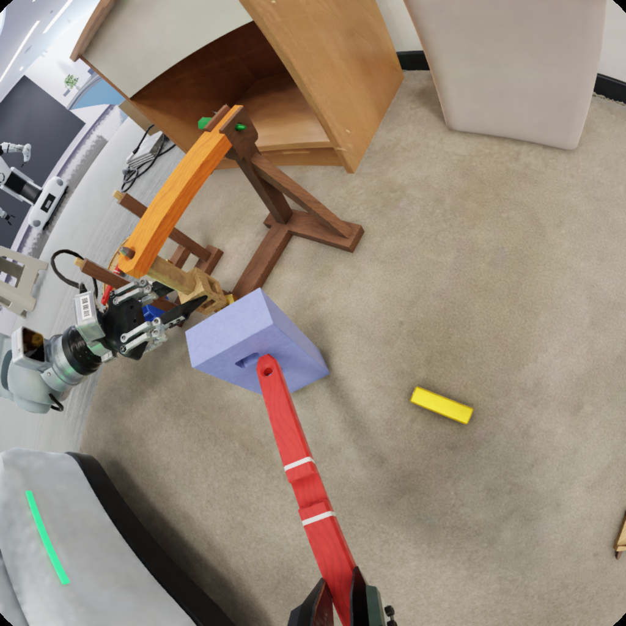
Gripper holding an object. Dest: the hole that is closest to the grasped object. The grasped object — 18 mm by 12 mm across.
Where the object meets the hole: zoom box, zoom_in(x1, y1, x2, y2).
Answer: zoom_in(200, 320, 320, 440)
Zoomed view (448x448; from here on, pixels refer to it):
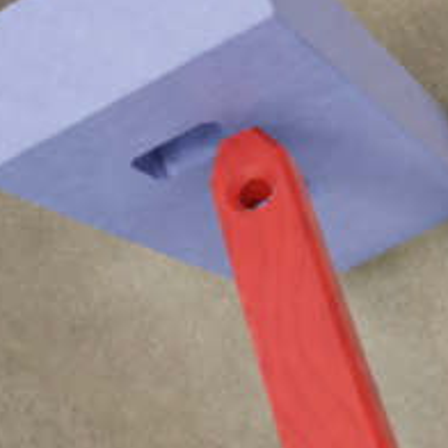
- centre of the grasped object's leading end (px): (245,144)
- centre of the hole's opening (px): (185,151)
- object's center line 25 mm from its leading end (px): (272,232)
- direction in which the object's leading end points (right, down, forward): [-0.32, -0.61, 0.72]
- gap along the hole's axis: 4.0 mm
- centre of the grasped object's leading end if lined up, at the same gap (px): (190,167)
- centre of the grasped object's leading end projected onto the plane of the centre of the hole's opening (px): (240,129)
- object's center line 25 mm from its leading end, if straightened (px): (282,245)
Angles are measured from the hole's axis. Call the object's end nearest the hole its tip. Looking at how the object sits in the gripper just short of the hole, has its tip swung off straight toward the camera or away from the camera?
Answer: Its tip has swung 16° away from the camera.
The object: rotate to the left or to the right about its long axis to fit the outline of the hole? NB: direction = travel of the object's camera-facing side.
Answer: left
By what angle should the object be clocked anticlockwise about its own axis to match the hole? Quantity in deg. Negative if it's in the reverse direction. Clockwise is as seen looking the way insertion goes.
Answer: +7
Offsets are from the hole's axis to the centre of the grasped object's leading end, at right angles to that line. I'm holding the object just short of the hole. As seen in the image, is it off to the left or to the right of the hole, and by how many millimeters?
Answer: To the right, 13.2 mm
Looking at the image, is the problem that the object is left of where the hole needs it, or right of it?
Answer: It's right of it.
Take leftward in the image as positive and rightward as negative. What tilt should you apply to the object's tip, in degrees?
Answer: 3°
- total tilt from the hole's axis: 16 deg
